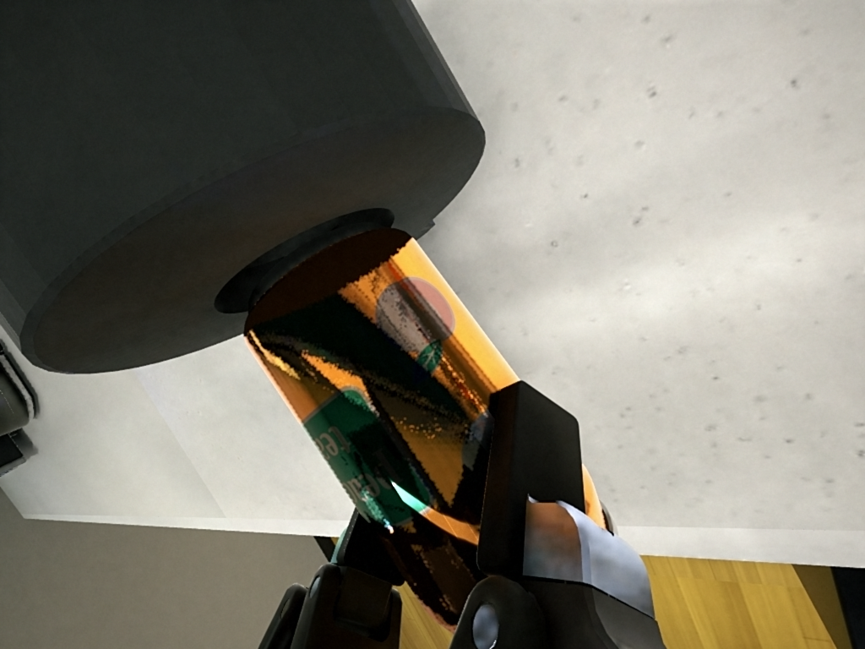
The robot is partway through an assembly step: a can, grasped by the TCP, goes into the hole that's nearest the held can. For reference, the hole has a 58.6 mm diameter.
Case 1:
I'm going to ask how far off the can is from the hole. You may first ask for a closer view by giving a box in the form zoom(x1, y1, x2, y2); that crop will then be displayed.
zoom(100, 150, 490, 540)
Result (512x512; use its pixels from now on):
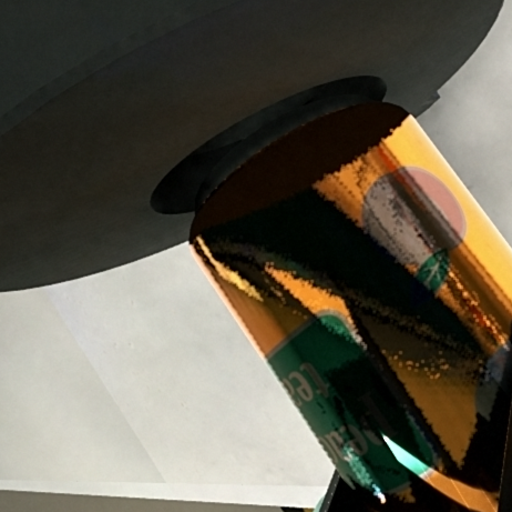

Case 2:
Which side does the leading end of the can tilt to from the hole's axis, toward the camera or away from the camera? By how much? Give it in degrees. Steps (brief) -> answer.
If it were straight, the can would be seen about 78° from end-on
It's seen about 68° from end-on
Its tail end leans 78 - 68 = 10° toward the camera, so its leading end points away from the camera
Final answer: away, 10°
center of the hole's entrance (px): (280, 149)
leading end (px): (295, 163)
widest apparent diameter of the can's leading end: 216 px
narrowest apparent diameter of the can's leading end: 84 px
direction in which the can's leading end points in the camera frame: [-0.59, -0.80, 0.08]
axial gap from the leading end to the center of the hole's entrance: 4.5 mm
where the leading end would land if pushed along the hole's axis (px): (285, 147)
